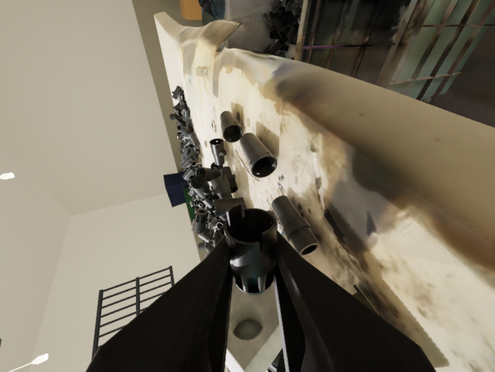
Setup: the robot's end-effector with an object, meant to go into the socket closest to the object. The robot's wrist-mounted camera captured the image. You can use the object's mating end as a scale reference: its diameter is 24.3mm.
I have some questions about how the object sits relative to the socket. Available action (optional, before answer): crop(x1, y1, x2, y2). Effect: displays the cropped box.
crop(120, 112, 380, 372)
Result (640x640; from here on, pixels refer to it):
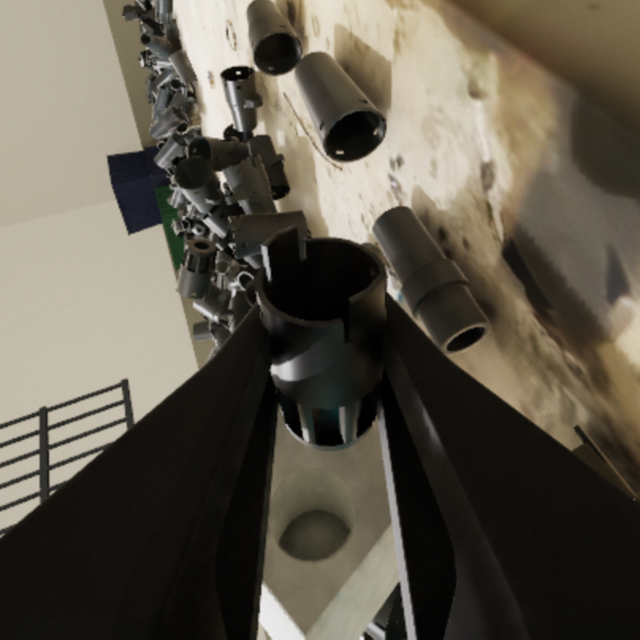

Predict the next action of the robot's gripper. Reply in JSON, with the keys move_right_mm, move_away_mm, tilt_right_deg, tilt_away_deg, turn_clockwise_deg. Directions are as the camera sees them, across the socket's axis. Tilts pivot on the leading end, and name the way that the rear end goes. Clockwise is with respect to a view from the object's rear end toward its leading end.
{"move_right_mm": -7.2, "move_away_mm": 6.1, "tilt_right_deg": 0, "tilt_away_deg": 0, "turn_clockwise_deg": 0}

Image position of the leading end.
(329, 406)

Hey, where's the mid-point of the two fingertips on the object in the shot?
(325, 311)

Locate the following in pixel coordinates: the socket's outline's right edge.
(354, 505)

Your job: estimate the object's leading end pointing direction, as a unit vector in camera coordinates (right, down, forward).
[0.06, 0.86, 0.51]

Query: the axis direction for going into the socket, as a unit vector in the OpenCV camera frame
[0.06, 0.86, 0.51]

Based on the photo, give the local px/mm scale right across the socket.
3.4

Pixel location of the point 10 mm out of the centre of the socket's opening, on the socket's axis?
(309, 492)

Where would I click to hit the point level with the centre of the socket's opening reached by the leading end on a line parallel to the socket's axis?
(338, 530)

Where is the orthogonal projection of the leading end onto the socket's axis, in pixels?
(296, 386)
